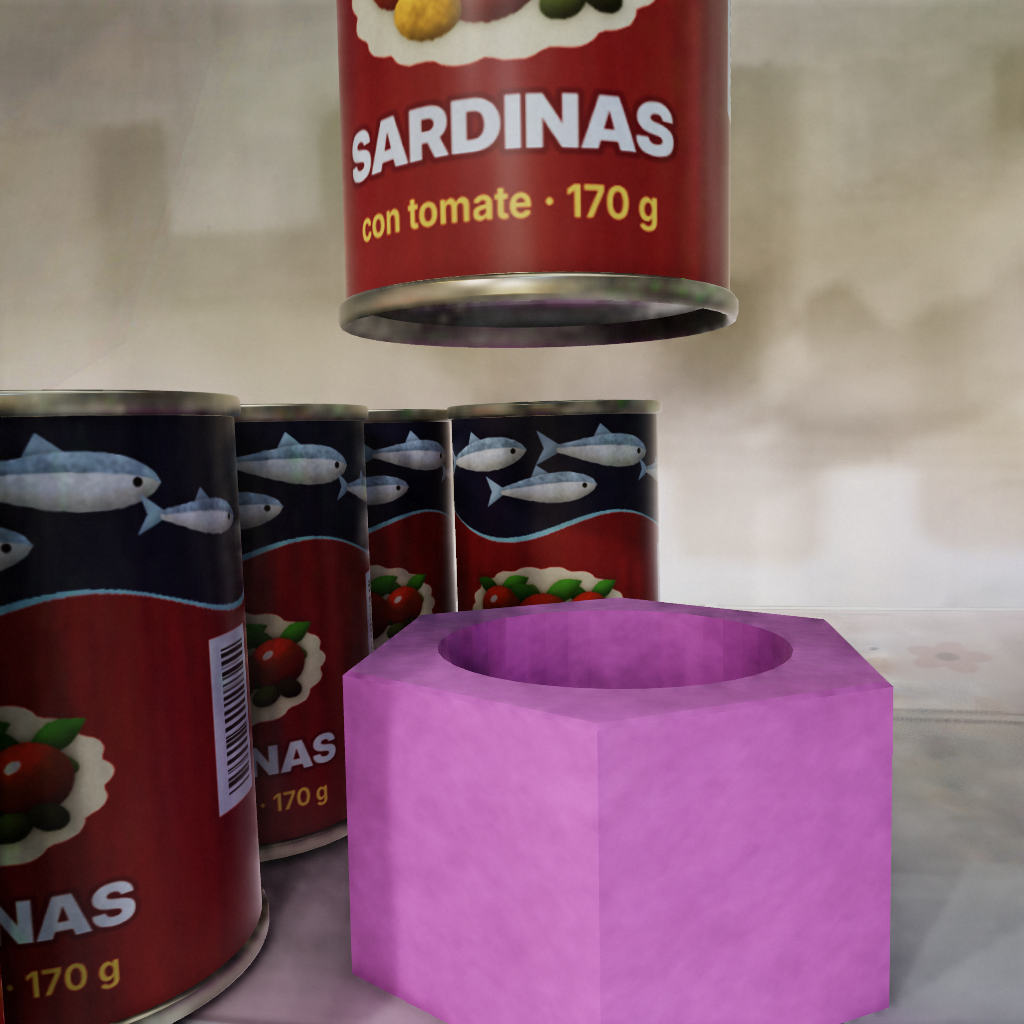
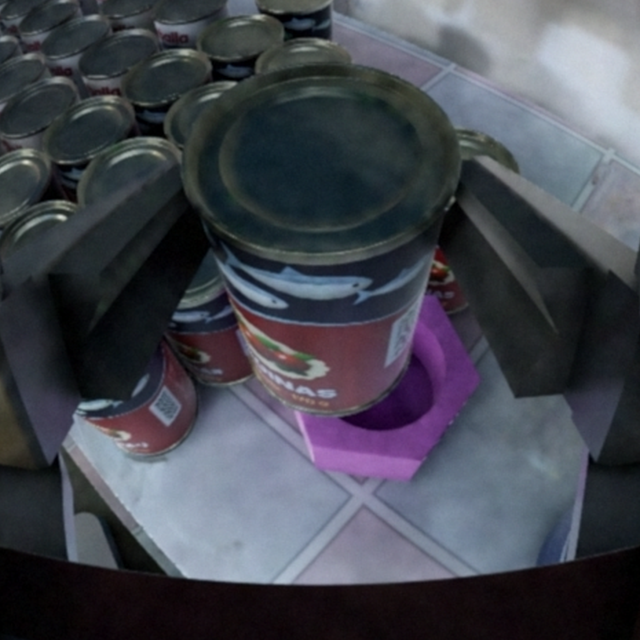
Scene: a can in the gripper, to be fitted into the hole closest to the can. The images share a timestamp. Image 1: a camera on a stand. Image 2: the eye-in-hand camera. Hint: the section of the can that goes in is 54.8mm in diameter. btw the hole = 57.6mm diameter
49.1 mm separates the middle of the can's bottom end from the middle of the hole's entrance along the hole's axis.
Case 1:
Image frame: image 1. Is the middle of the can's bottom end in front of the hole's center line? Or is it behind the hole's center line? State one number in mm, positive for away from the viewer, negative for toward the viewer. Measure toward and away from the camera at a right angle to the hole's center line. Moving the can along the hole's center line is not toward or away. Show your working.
Image 1: leading end at (537, 329), hole at (611, 642)
Image 2: leading end at (329, 338), hole at (379, 366)
Let g be the gap along the axis, d the offset away from image 1's camera, and s the offset to the right in image 1
s ≈ -10.7 mm
In image 1 it looks 43.5 mm out along the axis: 0.98 g + 0.22 d + 0.01 s = 43.5
In image 2 it looks 6.2 mm out along the axis: 0.4 g + 0.84 d - 0.36 s = 6.2
Solving: g = 49.1 mm, d = -20.6 mm
Answer: -20.6

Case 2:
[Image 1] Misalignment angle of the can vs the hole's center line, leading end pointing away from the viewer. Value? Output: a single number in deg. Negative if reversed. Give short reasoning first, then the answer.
Leading end at (537, 329)
30 mm back along its center line: (534, 108)
If it were straight, that would be at (533, 109)
The difference has a component of 0.9 px toward the viewer
At about 2.7 px/mm, that's 0.9 / 2.7 = 0.3 mm
Its tail end leans asin(0.3 / 30) = 1° that way, so its leading end points away from the viewer
Answer: 1
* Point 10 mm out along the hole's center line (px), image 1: (610, 582)
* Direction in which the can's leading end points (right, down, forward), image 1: [0.02, 1.00, 0.08]
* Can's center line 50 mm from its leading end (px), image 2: (325, 251)
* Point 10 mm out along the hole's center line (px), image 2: (380, 356)
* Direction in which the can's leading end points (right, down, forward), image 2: [0.02, 0.56, 0.83]
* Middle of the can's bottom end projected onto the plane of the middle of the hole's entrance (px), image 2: (331, 389)
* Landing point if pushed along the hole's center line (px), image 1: (542, 673)

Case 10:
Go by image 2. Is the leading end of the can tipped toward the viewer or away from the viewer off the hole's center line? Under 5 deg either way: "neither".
neither
